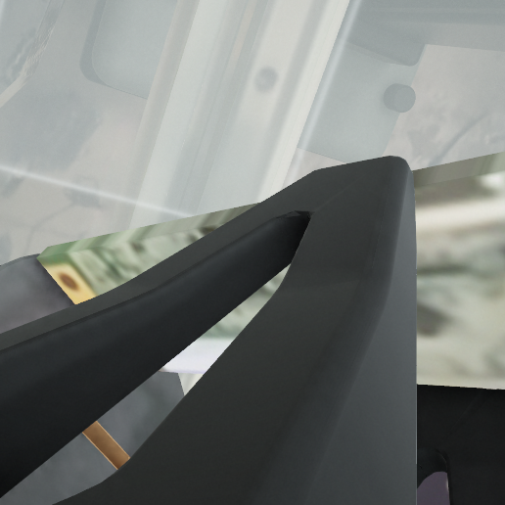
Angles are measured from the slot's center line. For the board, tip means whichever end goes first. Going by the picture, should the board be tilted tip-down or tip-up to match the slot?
tip-down

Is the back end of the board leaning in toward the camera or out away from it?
toward

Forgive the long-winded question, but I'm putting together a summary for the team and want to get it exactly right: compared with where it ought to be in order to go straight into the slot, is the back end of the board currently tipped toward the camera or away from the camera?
Toward

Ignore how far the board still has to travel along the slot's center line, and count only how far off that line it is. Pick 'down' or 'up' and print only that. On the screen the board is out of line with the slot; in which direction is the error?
up

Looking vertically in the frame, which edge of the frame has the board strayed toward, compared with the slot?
The top edge

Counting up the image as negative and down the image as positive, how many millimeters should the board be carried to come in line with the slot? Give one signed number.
+24.3 mm

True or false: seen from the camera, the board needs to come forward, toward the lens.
True
